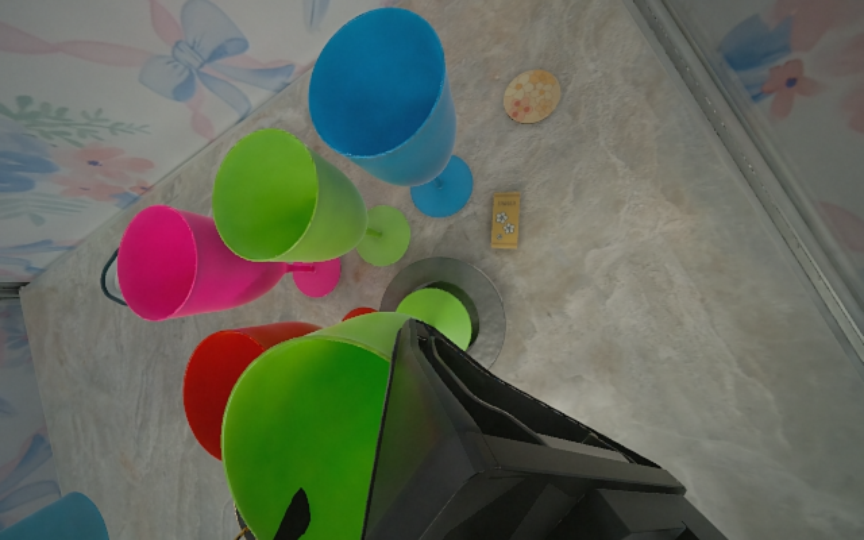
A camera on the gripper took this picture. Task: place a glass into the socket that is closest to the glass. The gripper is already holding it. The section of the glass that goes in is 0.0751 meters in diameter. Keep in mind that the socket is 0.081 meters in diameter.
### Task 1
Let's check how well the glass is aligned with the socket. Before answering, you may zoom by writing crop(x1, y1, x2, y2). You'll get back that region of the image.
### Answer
crop(210, 220, 530, 540)
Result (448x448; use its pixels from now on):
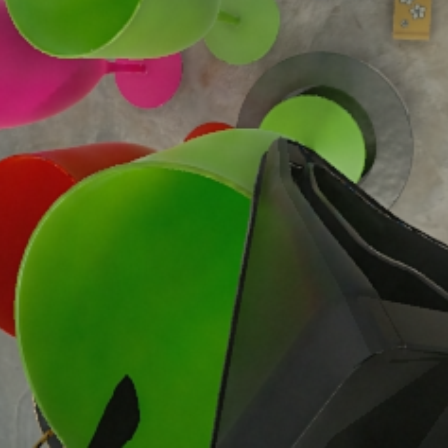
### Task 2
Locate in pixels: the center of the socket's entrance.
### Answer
[318, 142]
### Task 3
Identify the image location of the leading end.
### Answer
[309, 150]
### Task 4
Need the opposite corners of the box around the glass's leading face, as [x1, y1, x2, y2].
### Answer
[256, 95, 365, 205]
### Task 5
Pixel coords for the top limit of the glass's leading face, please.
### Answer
[308, 95]
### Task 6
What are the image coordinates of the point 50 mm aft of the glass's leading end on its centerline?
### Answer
[290, 175]
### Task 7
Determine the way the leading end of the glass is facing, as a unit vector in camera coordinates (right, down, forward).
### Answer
[0.19, -0.05, 0.98]
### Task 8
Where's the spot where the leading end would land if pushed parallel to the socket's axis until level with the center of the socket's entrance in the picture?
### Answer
[313, 147]
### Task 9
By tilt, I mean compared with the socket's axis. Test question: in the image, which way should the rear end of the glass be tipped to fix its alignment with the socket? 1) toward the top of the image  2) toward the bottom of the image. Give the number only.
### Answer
1
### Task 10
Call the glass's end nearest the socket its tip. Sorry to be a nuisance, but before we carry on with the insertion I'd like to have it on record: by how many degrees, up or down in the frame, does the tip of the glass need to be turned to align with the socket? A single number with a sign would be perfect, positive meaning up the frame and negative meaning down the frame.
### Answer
-4°
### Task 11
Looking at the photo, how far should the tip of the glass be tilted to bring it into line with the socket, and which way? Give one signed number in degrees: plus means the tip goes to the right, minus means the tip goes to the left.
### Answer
4°
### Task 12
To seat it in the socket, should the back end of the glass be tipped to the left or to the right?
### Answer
left
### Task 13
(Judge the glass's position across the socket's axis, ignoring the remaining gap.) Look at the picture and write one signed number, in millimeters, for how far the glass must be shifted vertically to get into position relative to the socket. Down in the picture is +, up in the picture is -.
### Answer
-3.3 mm
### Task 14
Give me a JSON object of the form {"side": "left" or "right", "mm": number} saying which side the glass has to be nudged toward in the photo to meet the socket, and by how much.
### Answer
{"side": "right", "mm": 3.3}
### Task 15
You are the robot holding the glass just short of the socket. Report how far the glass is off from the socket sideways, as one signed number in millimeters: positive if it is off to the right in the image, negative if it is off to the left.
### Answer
-3.3 mm
